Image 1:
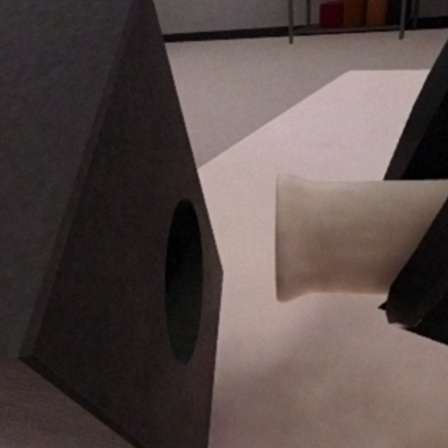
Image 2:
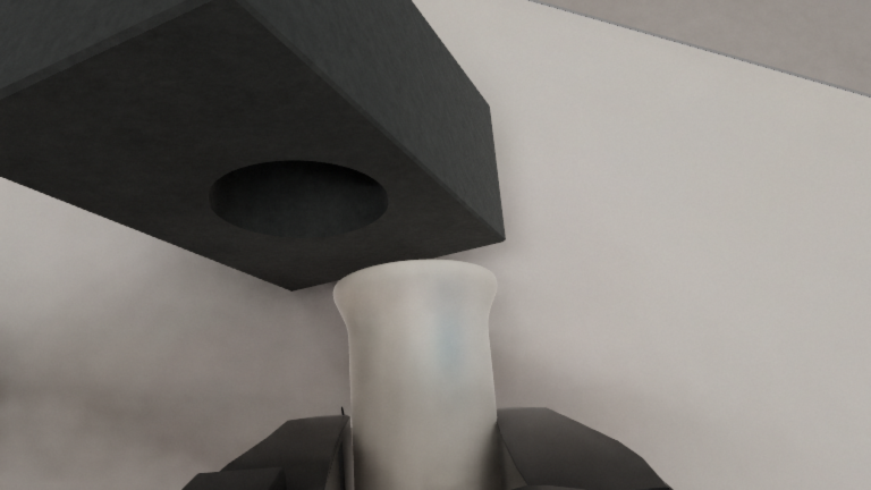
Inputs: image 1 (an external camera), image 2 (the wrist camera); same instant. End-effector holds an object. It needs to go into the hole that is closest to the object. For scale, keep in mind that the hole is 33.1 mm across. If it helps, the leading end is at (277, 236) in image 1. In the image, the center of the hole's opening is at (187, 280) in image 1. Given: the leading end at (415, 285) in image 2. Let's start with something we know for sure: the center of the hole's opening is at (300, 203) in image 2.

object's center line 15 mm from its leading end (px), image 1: (347, 237)
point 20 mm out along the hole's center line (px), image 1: (290, 282)
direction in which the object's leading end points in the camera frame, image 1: [-0.96, -0.01, 0.27]
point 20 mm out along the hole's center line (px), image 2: (300, 306)
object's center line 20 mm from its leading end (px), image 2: (423, 396)
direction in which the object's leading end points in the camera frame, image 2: [-0.08, -0.93, 0.35]
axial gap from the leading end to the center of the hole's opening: 16.8 mm
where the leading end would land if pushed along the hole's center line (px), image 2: (410, 201)
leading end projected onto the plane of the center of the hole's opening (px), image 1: (204, 237)
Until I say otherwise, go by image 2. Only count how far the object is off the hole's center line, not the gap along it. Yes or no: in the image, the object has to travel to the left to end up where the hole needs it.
Yes
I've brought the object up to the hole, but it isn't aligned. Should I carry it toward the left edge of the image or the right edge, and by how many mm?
The left edge, 20.6 mm
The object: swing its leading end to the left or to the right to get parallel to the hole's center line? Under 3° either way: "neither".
neither
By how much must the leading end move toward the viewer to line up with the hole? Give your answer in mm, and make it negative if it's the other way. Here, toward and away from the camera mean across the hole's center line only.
0.0
